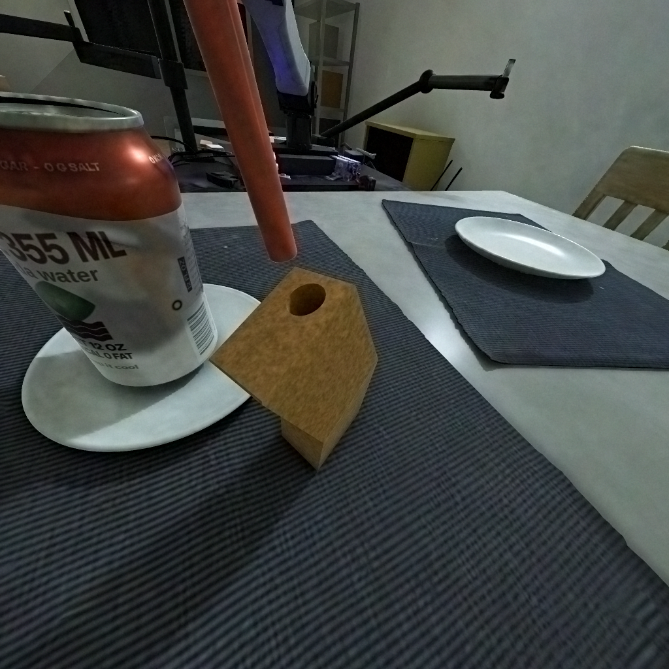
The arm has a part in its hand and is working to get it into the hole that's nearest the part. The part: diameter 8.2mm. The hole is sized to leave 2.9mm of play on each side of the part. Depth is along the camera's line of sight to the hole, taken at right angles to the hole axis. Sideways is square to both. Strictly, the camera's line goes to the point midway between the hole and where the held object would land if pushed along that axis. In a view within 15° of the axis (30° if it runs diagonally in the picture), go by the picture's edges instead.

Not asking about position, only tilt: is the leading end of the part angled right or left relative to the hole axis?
Left
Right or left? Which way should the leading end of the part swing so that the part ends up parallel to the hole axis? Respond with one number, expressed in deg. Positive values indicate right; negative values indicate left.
12.8
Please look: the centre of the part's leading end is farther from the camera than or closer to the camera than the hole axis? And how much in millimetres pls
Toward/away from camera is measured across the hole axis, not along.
Farther, 3 mm
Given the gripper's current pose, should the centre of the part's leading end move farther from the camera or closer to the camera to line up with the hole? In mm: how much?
Closer, 3 mm
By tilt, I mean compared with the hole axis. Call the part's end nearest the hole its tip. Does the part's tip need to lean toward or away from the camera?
It needs to lean away from the camera.
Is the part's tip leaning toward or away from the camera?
It's leaning toward the camera.
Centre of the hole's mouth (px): (305, 299)
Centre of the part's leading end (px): (283, 255)
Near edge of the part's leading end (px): (287, 261)
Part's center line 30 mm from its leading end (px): (244, 119)
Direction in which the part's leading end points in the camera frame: [0.12, 0.71, 0.70]
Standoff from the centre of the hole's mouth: 16 mm
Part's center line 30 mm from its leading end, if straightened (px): (214, 132)
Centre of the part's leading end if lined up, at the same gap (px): (284, 262)
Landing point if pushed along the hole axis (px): (304, 292)
